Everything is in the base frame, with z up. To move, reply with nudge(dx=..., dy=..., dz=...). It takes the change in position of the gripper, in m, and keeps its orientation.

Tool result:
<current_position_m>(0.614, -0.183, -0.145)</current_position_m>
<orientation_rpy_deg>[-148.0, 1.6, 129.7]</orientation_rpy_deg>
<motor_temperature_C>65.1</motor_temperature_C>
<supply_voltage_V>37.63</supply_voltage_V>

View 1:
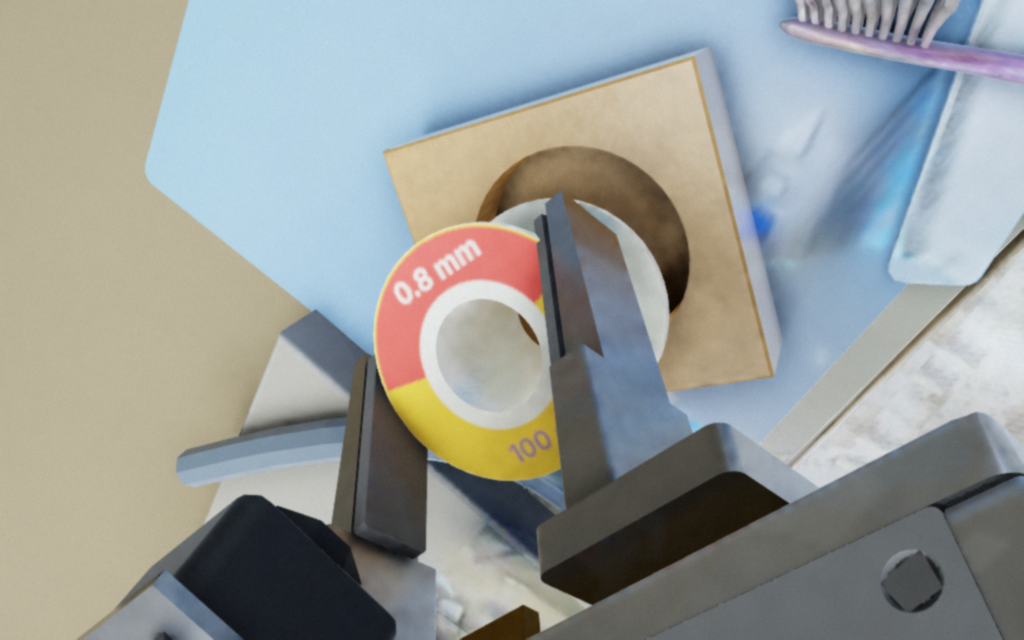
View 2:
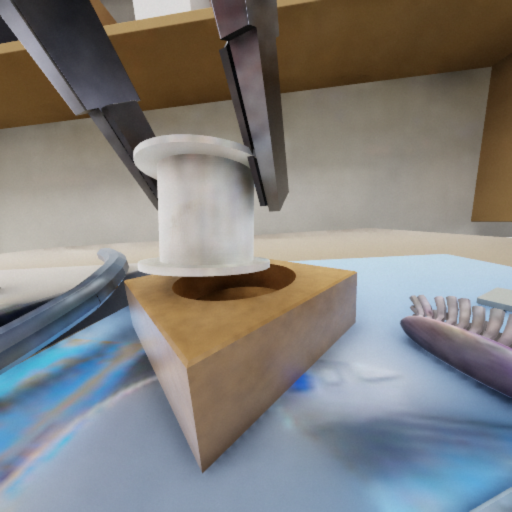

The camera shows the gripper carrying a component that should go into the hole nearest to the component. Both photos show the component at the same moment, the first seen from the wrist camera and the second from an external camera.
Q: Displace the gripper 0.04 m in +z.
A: nudge(dx=0.000, dy=0.000, dz=0.040)
